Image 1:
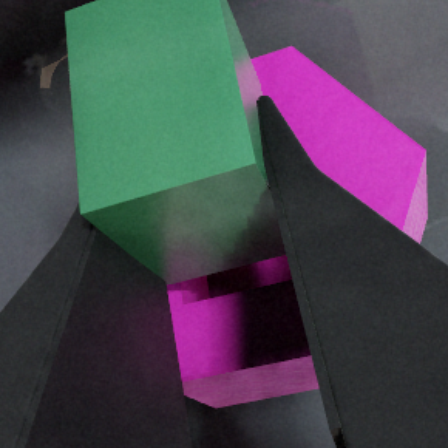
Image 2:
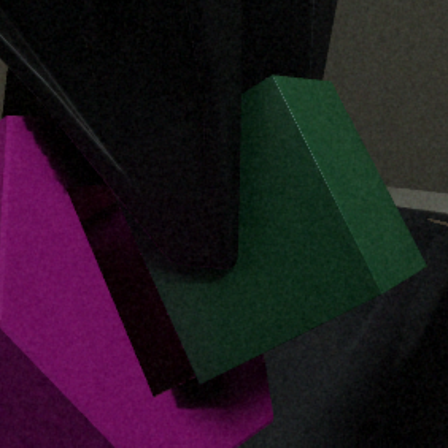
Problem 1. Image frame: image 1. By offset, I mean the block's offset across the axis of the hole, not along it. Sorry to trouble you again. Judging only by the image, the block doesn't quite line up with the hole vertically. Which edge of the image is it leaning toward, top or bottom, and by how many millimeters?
Top, 1.4 mm
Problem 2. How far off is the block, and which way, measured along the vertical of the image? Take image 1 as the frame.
1.4 mm toward the top
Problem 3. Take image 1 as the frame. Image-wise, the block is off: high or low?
High
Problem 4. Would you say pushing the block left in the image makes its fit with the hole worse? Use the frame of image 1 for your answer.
Yes
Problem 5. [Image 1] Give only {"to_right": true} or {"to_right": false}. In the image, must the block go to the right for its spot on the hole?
{"to_right": true}
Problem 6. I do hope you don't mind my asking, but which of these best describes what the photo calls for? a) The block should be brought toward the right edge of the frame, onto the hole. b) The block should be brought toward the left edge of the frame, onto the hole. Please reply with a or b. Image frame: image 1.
a
